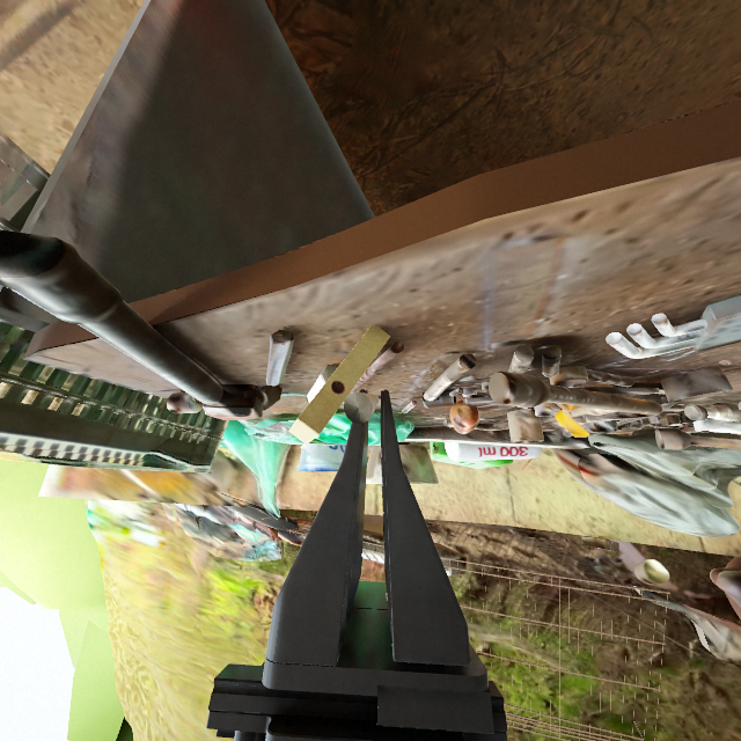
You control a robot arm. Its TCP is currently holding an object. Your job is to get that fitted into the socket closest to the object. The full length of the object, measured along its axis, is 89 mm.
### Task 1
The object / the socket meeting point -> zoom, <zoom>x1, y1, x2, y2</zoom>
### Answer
<zoom>310, 350, 430, 470</zoom>
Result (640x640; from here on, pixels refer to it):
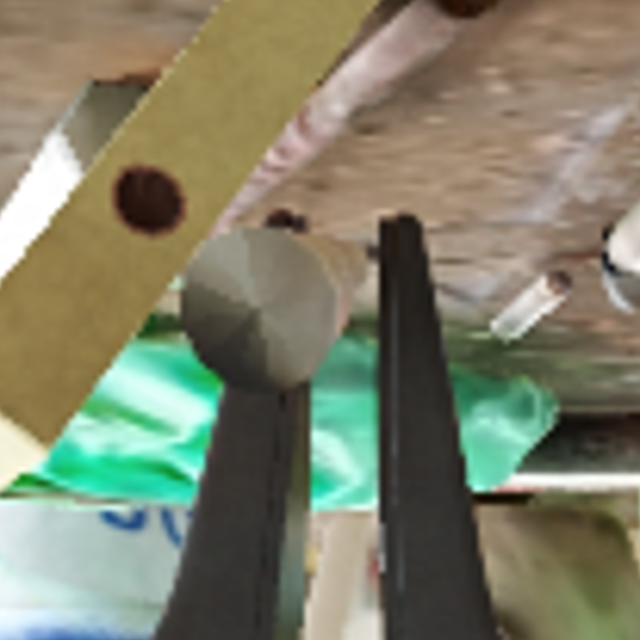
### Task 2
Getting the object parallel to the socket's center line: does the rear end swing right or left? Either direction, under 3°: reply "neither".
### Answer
right
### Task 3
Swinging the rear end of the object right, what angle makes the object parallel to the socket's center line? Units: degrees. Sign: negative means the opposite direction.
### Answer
22
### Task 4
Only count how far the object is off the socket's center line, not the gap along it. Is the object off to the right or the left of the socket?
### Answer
It's off to the right.
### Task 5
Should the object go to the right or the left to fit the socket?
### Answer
It should go to the left.
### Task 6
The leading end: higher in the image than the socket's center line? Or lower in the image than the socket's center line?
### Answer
lower
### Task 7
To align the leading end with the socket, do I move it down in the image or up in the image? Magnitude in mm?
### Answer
up, 8.2 mm
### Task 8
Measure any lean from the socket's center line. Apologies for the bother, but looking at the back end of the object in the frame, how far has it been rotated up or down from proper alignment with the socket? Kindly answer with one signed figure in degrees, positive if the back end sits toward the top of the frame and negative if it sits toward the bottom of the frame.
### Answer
-16°
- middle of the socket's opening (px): [148, 199]
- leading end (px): [339, 267]
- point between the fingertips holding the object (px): [349, 240]
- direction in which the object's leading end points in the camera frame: [0.04, 0.09, 1.00]
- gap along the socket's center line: 11.2 mm
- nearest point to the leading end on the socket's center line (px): [179, 164]
